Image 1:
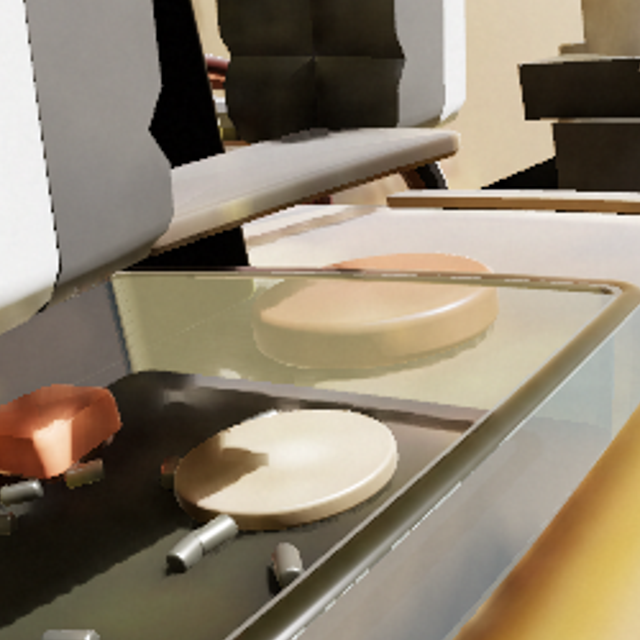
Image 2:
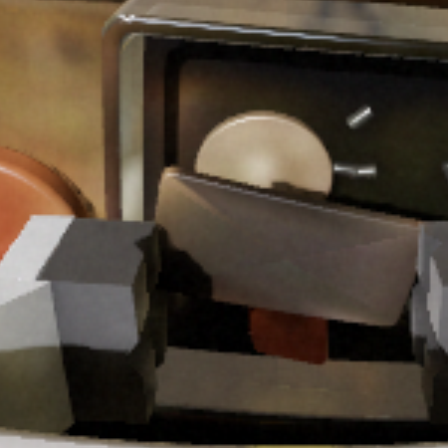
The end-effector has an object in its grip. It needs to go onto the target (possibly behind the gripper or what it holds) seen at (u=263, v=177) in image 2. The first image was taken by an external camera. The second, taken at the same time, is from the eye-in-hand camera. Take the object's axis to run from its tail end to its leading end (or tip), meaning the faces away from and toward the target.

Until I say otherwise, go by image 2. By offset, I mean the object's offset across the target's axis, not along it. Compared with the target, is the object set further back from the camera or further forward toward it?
Further forward
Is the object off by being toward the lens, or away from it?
Toward the lens, 6 mm.
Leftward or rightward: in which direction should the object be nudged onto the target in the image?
Leftward
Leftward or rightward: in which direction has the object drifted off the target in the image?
Rightward
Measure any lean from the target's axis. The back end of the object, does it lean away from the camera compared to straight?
No
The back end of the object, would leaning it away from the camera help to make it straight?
Yes
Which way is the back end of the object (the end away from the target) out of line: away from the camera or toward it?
Toward it
